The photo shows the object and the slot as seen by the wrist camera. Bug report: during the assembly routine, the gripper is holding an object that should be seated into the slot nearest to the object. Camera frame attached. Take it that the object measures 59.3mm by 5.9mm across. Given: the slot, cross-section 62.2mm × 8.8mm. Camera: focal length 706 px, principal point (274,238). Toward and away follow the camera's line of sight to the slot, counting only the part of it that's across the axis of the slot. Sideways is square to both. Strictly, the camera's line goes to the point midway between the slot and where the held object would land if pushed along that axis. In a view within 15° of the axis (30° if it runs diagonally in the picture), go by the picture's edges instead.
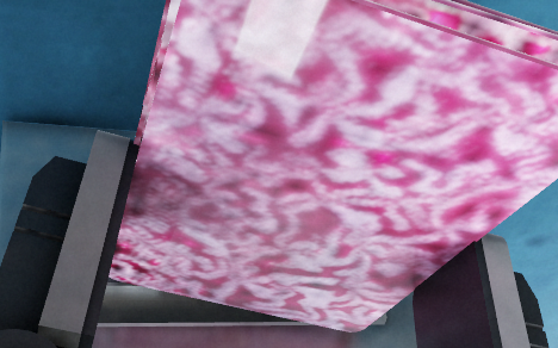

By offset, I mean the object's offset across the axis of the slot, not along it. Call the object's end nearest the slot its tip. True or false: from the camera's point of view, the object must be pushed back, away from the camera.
False
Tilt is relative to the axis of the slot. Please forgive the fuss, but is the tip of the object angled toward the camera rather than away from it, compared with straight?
No
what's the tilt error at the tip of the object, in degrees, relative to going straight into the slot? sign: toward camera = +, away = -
-7°
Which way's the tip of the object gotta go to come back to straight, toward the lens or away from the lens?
Toward
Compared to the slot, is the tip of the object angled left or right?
Left.
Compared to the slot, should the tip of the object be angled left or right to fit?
Right.
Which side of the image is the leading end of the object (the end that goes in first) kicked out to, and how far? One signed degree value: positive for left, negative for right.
4°
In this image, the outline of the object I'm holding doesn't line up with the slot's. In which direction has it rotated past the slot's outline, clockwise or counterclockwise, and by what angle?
Clockwise, 13°.
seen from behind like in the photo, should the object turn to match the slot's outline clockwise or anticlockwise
anticlockwise
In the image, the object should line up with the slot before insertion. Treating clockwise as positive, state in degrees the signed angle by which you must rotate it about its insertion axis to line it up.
-13°
